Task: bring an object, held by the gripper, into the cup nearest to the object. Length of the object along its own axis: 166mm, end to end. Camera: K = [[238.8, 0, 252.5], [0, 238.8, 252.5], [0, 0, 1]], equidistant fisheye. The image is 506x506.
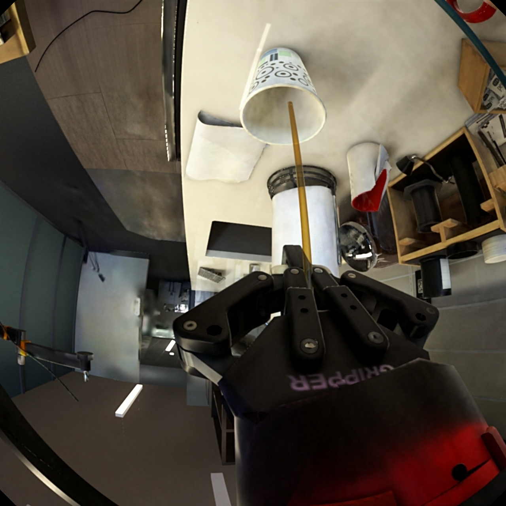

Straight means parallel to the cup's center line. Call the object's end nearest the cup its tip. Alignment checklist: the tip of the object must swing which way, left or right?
right
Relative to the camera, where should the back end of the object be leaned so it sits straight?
Away from the camera
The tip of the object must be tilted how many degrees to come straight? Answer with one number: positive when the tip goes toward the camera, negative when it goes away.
+4.4°
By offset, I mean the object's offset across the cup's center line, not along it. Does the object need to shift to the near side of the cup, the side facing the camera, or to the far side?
far
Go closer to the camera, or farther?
Farther.
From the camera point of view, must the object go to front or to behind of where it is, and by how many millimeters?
To behind, 34.8 mm
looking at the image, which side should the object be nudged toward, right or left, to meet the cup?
left
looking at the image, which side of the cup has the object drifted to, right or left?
right
